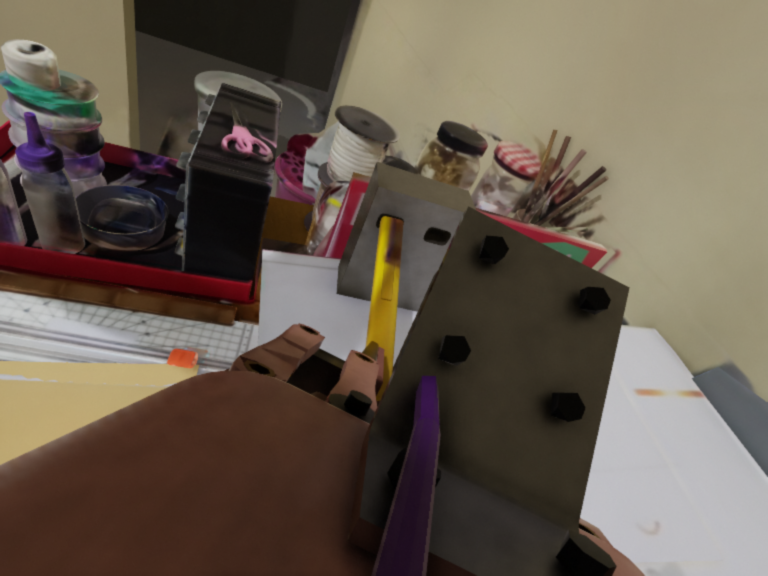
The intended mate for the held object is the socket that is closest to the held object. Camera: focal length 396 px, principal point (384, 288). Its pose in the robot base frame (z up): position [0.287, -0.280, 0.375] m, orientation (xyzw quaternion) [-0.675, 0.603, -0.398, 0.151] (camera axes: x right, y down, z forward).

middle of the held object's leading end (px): (391, 220)
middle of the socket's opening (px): (389, 223)
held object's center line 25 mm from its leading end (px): (388, 252)
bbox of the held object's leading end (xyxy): [381, 214, 402, 226]
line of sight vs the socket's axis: 35°
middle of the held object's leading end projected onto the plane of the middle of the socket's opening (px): (391, 211)
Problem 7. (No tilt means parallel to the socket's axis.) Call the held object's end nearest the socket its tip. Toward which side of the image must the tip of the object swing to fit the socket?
Left
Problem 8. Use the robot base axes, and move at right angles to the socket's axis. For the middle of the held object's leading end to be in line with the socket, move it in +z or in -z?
-z
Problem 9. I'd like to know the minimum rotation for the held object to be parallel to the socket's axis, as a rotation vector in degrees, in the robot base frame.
[0, 14, 2]
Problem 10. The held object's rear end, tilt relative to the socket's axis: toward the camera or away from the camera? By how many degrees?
12° away
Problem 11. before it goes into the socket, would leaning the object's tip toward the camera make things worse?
yes
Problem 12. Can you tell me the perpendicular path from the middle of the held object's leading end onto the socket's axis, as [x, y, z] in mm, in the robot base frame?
[0.0, -2.5, -8.3]
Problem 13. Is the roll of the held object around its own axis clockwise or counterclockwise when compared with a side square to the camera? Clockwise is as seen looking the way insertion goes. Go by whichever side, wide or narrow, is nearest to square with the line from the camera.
clockwise
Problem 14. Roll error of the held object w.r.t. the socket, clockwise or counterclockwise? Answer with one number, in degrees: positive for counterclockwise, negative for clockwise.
5
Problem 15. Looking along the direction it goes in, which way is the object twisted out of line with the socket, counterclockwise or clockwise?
It's twisted 5° counterclockwise out of line.
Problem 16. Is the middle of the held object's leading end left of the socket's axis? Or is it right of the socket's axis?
right
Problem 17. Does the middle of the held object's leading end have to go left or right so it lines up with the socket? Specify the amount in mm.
1.4 mm left
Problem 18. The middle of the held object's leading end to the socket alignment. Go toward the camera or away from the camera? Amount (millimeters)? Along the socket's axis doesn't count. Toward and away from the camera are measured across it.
8.5 mm away
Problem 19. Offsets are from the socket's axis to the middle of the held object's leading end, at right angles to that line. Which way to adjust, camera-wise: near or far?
Far.
